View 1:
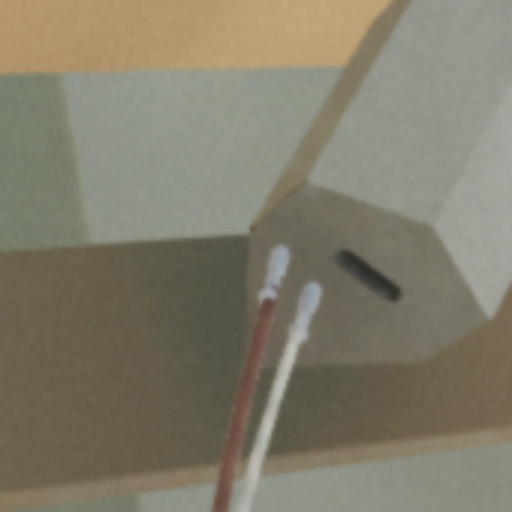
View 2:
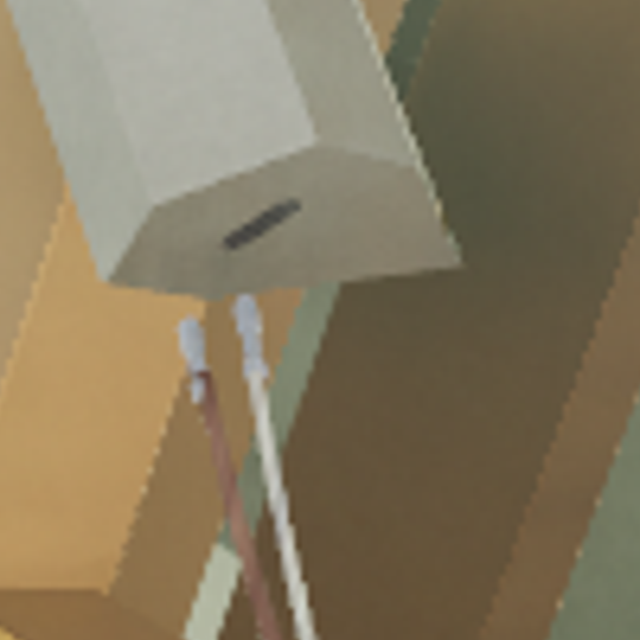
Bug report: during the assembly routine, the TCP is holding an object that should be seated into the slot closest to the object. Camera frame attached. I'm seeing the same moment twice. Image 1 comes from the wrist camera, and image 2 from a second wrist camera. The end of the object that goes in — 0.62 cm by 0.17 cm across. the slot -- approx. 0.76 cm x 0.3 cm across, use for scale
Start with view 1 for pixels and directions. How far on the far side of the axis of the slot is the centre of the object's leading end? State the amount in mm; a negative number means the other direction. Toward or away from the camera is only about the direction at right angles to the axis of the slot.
-1.3

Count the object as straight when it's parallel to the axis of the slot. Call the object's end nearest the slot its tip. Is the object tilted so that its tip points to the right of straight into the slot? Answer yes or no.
no

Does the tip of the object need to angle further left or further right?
Further right

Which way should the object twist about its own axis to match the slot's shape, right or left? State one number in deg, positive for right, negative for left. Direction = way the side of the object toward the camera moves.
-17

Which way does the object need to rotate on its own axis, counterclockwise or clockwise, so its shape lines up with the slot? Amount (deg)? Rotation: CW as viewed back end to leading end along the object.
counterclockwise, 17 degrees

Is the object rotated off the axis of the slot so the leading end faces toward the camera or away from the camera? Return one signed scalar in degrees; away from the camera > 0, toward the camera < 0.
17
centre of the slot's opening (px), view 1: (367, 275)
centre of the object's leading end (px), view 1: (298, 266)
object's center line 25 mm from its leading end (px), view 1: (246, 462)
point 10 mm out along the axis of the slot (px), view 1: (322, 356)
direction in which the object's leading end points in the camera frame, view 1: [0.17, -0.73, 0.66]
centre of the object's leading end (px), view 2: (215, 308)
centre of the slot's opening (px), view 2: (258, 226)
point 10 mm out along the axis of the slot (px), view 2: (302, 346)
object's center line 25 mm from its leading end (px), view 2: (281, 584)
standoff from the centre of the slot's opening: 3.7 mm
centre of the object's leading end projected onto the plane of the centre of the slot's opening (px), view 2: (199, 264)
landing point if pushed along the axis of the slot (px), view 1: (315, 236)

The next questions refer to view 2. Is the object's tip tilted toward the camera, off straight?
No.

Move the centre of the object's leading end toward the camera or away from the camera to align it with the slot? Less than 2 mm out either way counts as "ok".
toward

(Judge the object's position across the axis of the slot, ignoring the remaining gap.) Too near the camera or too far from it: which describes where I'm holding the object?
Too far from it.
